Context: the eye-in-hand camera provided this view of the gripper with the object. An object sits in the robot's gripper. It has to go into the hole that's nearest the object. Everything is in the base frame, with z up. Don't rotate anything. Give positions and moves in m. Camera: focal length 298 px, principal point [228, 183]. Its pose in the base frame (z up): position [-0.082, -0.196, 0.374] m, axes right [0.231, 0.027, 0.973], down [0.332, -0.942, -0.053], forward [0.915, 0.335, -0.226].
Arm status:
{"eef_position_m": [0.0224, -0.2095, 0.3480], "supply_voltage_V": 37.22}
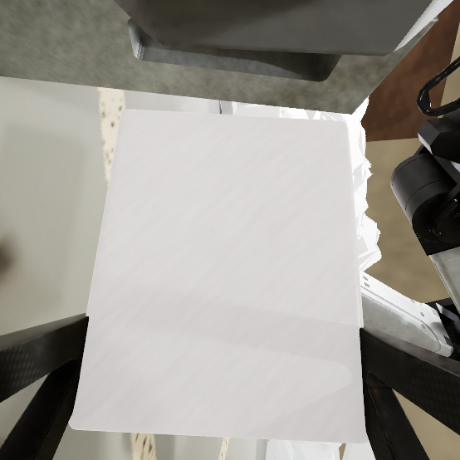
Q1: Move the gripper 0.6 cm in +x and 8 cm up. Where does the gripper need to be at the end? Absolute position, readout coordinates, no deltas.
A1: [0.0284, -0.2095, 0.4280]
